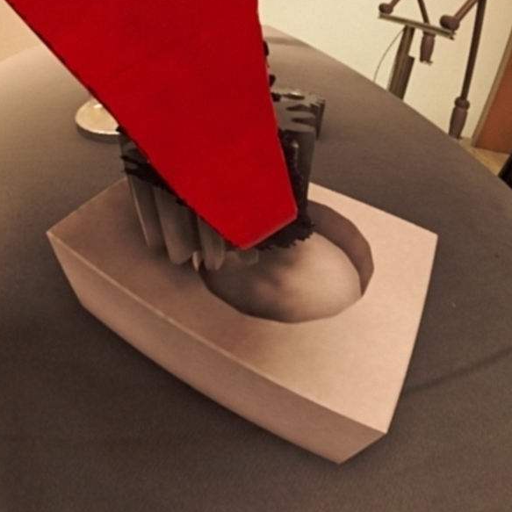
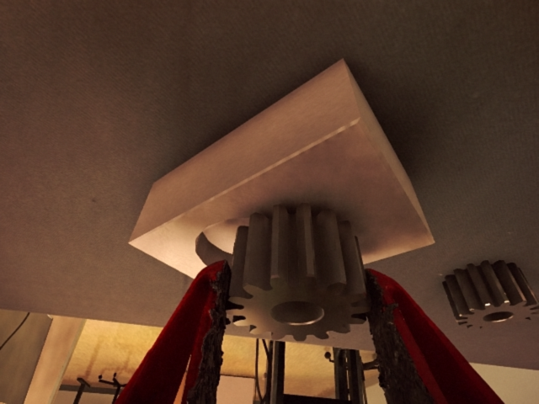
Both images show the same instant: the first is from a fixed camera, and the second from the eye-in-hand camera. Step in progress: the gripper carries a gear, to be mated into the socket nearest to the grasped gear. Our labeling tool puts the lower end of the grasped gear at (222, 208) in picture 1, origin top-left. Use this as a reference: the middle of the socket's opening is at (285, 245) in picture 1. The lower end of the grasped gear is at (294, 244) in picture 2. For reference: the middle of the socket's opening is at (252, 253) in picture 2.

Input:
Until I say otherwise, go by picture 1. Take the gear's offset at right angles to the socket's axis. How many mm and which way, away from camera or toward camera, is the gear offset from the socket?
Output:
10 mm away from the camera.

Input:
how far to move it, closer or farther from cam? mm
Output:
closer, 10 mm
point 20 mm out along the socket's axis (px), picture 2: (248, 304)
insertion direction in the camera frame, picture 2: [0.04, -0.74, 0.67]

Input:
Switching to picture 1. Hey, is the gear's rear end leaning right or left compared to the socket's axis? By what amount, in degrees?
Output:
left, 3 degrees
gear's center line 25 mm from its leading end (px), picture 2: (297, 313)
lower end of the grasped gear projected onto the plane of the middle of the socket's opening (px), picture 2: (294, 238)
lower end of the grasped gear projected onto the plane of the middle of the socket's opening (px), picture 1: (222, 216)

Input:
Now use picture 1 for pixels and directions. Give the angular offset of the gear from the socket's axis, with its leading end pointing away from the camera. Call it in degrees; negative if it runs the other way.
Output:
1
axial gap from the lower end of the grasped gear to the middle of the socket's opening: 0.002 m
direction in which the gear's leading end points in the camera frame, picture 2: [0.04, -0.71, 0.71]

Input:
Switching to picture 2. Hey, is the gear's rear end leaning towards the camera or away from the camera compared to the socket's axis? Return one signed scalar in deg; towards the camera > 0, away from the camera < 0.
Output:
3

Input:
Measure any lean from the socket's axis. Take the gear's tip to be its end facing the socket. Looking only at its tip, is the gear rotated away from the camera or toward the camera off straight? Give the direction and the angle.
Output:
Away from the camera, 3°
